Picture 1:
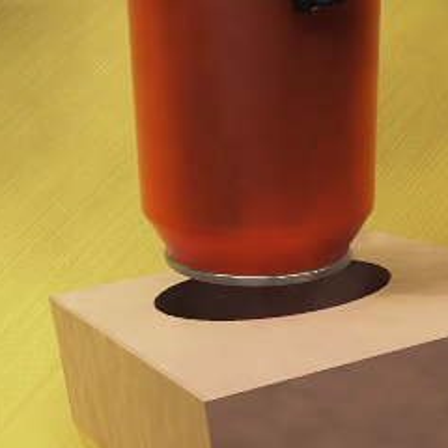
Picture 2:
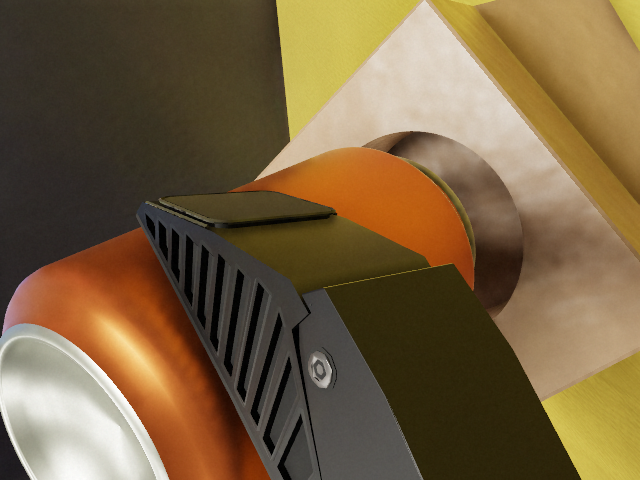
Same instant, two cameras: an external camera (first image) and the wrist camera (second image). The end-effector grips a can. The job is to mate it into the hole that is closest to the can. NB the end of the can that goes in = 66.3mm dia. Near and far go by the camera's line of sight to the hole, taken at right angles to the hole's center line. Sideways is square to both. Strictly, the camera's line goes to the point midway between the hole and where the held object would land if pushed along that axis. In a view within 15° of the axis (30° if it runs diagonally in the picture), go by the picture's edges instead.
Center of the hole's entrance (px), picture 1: [272, 286]
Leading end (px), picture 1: [258, 256]
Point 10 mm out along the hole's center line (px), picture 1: [268, 253]
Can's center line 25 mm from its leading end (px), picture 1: [257, 170]
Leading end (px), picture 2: [393, 239]
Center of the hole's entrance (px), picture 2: [413, 240]
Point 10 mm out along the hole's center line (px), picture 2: [400, 247]
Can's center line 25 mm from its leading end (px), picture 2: [350, 269]
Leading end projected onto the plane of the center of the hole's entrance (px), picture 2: [406, 233]
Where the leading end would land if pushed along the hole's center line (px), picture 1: [262, 289]
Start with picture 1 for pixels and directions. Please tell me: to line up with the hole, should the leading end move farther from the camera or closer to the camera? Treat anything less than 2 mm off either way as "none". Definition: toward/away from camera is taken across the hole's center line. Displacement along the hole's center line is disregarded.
none
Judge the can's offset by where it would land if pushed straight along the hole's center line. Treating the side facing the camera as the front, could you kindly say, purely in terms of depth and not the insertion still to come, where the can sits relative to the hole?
In front of it
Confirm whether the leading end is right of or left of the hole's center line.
Left
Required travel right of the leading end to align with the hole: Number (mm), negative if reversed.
3
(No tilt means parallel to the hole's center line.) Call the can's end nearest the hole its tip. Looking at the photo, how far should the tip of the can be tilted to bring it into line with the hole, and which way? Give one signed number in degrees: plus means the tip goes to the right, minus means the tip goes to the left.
6°
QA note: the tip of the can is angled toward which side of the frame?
Left
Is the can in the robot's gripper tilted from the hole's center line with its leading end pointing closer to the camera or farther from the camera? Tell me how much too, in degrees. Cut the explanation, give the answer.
6° farther
